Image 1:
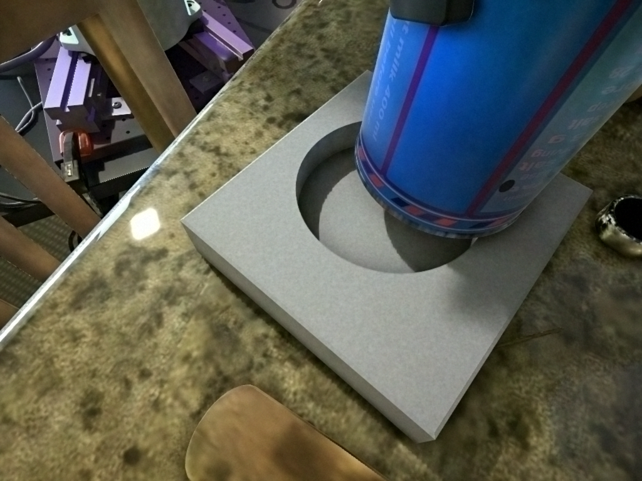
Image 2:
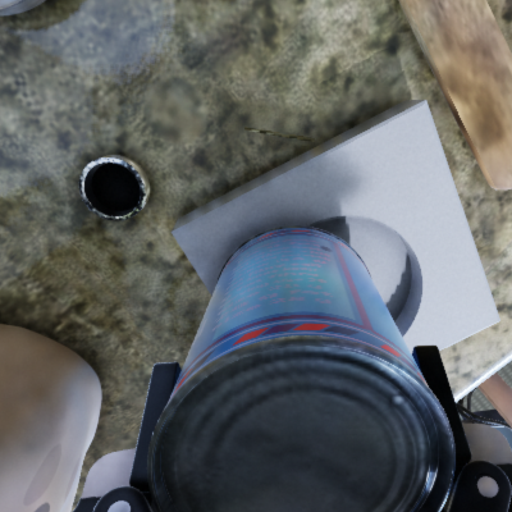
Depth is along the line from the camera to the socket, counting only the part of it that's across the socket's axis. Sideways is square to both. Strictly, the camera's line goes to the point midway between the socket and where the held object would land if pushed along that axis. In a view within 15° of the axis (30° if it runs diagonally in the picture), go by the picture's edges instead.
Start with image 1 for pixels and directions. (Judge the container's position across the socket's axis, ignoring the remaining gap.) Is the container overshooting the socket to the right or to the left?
right
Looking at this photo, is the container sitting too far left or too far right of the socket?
It's sitting too far right.
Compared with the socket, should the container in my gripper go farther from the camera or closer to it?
It should go closer to the camera.
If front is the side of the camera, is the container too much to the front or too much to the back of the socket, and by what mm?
Too much to the back, 17.2 mm.
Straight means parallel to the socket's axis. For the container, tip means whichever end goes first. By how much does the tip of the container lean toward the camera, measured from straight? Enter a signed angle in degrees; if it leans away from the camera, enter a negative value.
3°
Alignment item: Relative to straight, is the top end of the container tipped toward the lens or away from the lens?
The top end is tipped 3° away from the lens.
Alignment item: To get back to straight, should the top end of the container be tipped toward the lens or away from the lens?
The top end should be tipped 3° toward the lens.
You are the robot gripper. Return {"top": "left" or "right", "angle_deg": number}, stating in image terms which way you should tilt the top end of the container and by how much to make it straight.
{"top": "left", "angle_deg": 4}
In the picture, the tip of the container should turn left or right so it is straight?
right
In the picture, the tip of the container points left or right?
left
